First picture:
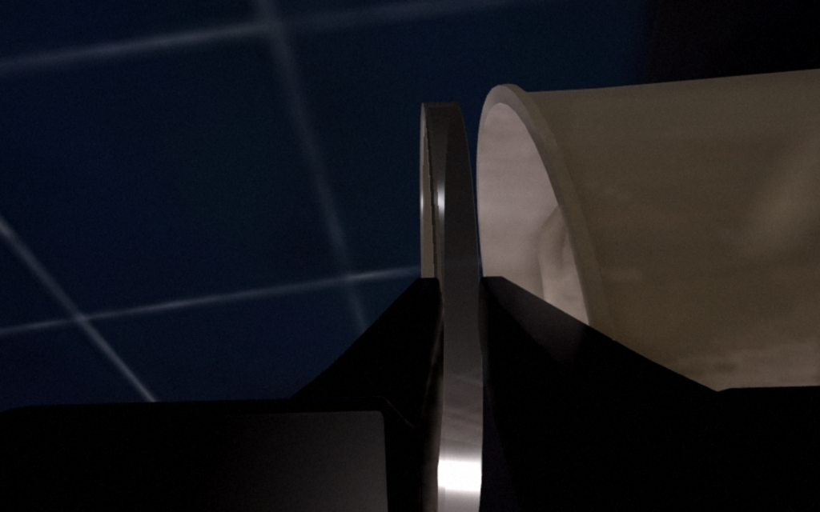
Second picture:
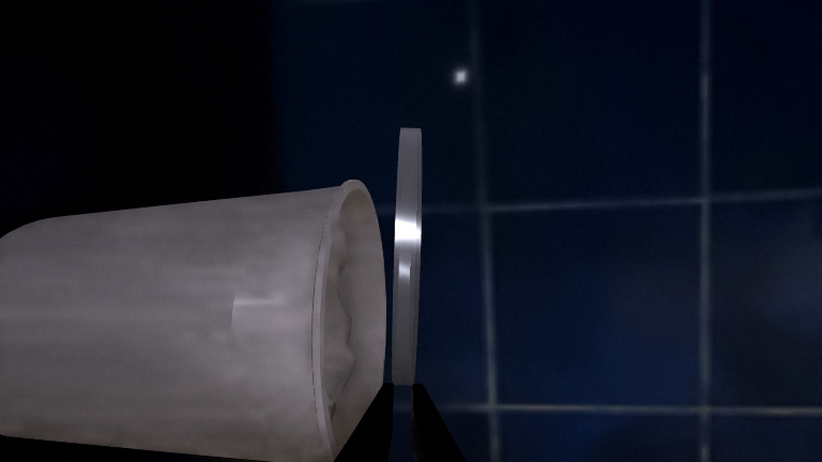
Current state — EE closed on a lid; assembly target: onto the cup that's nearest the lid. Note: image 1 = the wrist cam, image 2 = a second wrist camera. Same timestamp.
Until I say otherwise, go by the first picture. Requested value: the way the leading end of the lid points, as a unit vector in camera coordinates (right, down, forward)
[1.00, -0.03, 0.00]

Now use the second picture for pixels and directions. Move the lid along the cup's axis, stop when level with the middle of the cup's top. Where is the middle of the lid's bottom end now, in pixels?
(373, 254)

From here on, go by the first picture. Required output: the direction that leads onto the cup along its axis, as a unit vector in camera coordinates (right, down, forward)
[0.99, -0.15, 0.02]

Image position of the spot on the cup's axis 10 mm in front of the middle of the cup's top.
(480, 347)

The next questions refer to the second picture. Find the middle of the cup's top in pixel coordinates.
(364, 316)

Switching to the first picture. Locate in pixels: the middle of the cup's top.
(524, 340)

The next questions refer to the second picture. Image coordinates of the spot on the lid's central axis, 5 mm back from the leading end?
(408, 254)

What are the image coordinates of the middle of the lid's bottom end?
(397, 253)

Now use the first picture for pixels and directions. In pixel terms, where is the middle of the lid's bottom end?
(457, 313)

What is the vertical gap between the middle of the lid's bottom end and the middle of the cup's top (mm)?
11.5

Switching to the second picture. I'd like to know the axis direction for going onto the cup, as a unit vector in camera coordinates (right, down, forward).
[-1.00, 0.03, 0.09]

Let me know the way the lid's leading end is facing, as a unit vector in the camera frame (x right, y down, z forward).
[-1.00, -0.03, -0.01]

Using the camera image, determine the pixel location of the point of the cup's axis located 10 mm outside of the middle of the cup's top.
(388, 315)

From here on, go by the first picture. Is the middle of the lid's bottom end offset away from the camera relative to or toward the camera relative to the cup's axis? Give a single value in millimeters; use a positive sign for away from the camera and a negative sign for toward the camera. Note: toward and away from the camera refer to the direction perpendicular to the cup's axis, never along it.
32.6

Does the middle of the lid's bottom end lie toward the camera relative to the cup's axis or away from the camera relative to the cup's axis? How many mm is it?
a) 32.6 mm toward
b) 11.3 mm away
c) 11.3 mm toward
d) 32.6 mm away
d

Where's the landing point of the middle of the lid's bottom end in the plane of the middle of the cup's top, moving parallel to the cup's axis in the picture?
(497, 307)

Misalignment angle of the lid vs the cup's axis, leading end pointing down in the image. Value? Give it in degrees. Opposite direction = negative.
7

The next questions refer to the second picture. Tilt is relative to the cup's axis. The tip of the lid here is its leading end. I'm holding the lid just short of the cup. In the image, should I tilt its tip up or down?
Down

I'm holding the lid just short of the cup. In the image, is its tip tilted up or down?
Up

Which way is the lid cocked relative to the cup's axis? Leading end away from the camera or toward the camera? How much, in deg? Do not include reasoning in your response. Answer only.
7 deg toward
